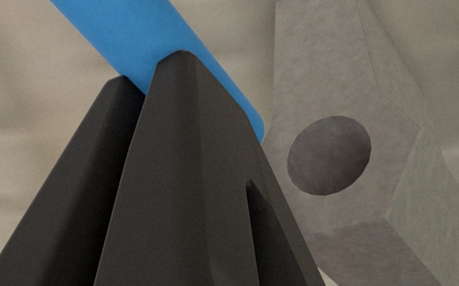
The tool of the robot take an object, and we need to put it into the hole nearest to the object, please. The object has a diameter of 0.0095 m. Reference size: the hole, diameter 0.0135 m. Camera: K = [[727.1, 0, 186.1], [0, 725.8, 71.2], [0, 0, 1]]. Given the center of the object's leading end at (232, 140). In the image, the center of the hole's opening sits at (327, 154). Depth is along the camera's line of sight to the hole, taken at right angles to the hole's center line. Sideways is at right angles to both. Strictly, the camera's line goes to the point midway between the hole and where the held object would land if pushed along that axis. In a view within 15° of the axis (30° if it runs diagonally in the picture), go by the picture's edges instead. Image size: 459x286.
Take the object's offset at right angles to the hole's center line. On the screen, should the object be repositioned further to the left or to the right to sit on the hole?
It should be repositioned further to the right.

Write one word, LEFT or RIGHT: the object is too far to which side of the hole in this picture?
LEFT

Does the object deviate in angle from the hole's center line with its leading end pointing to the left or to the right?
Left

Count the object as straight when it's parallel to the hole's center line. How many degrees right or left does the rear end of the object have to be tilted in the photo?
3° left.

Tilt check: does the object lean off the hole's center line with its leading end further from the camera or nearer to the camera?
Further

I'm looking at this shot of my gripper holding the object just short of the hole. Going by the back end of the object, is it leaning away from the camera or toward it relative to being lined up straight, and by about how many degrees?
Toward the camera, 5°

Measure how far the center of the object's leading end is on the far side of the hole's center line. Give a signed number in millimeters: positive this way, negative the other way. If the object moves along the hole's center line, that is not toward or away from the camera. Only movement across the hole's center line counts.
-4

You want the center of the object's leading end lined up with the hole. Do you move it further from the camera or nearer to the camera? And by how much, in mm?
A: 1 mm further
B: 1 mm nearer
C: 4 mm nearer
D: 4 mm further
D

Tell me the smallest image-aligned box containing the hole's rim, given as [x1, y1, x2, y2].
[287, 115, 371, 195]

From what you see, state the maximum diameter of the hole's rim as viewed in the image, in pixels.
90

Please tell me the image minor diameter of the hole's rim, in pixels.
72

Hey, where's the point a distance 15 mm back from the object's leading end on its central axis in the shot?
(178, 78)

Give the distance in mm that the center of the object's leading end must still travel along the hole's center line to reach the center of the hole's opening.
21 mm

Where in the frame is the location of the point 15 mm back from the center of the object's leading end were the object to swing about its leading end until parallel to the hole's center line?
(168, 77)

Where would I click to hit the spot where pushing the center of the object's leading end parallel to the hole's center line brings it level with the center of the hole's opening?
(301, 208)

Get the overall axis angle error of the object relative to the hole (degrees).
6
